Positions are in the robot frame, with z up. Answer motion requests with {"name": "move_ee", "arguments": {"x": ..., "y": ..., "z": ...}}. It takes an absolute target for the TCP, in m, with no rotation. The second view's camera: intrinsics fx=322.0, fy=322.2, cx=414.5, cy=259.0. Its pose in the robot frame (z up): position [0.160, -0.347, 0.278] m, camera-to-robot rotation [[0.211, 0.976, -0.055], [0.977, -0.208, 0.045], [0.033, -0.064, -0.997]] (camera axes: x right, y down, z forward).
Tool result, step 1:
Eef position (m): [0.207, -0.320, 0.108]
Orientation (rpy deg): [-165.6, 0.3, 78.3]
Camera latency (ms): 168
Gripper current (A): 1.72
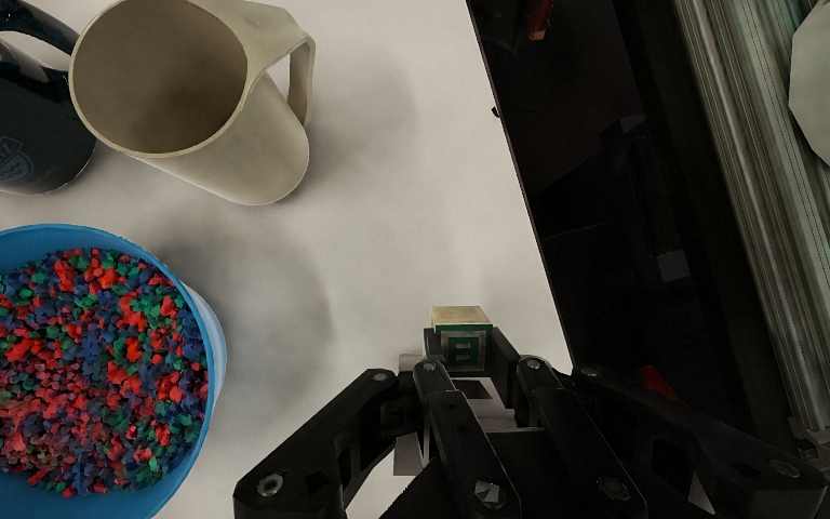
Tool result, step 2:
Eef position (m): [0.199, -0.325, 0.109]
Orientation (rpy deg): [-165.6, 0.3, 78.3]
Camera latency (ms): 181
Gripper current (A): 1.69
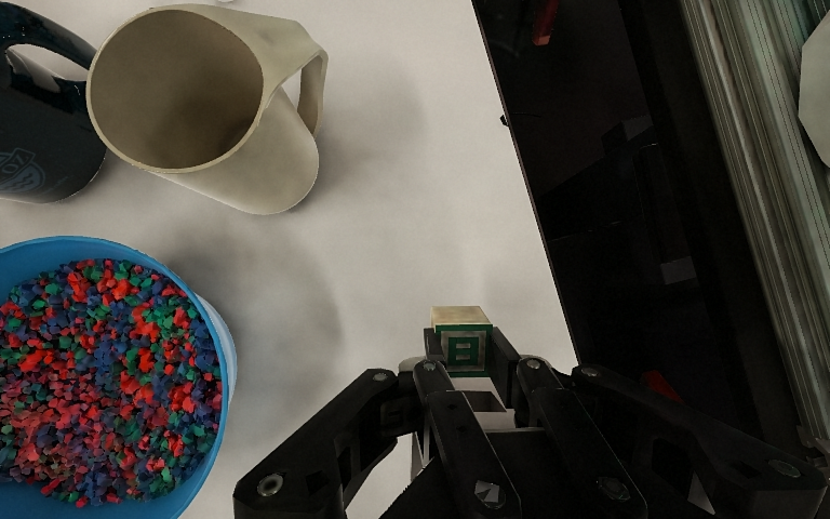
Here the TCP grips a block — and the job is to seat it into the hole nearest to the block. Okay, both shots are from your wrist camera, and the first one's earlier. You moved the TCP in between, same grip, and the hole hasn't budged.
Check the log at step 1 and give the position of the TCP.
[0.207, -0.320, 0.108]
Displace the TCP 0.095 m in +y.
{"name": "move_ee", "arguments": {"x": 0.199, "y": -0.230, "z": 0.109}}
